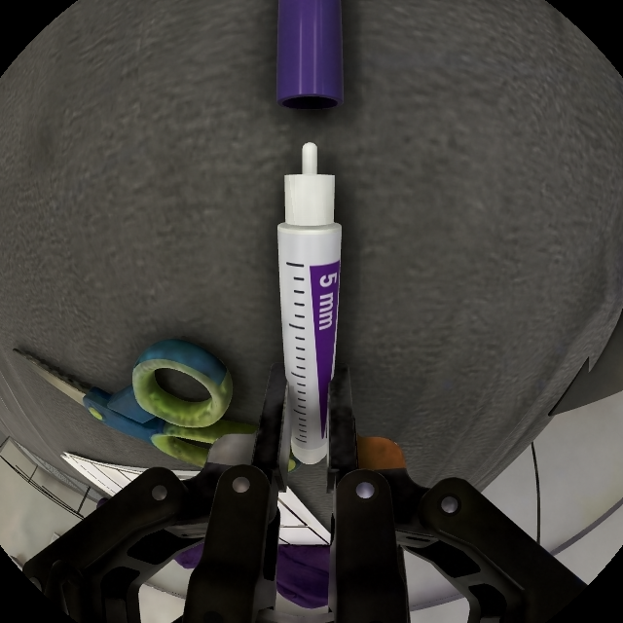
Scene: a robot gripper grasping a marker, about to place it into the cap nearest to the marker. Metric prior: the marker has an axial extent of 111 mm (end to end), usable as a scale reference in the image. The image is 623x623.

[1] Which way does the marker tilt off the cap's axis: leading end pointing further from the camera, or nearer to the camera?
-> Further
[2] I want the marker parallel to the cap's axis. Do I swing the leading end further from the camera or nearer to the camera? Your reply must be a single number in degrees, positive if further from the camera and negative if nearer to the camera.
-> -2
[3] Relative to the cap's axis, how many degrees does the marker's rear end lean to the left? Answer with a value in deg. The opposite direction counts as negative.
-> 0
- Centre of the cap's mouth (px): x=310, y=103
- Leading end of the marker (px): x=309, y=142
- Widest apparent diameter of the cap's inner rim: 55 px
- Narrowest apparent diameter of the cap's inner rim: 13 px
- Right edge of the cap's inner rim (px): x=338, y=103
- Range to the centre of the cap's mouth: 6.7 cm
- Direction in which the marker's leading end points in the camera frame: [0.00, -0.88, -0.47]
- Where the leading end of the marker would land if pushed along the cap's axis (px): x=309, y=101
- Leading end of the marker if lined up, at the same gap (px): x=310, y=143
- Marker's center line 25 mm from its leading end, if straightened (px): x=310, y=245
